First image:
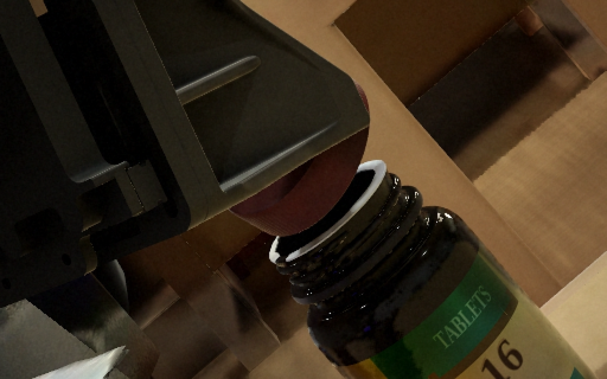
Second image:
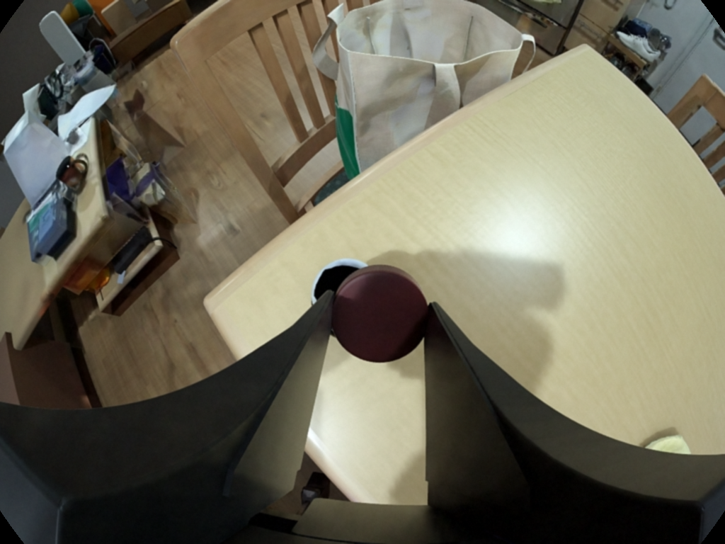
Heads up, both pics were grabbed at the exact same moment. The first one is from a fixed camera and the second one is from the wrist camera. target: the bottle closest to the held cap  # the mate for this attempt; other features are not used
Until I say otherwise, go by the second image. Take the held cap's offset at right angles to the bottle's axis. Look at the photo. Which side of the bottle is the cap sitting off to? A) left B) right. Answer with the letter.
B

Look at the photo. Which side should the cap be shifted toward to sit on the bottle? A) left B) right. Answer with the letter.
A

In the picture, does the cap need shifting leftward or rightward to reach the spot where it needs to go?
It needs shifting leftward.

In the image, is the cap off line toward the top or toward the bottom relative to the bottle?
Toward the bottom

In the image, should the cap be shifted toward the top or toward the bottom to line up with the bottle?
Toward the top

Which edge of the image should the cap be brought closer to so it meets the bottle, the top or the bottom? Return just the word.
top

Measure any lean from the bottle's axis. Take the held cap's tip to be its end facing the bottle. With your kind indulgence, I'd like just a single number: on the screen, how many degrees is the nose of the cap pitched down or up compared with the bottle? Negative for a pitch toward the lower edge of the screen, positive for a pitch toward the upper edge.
+27°
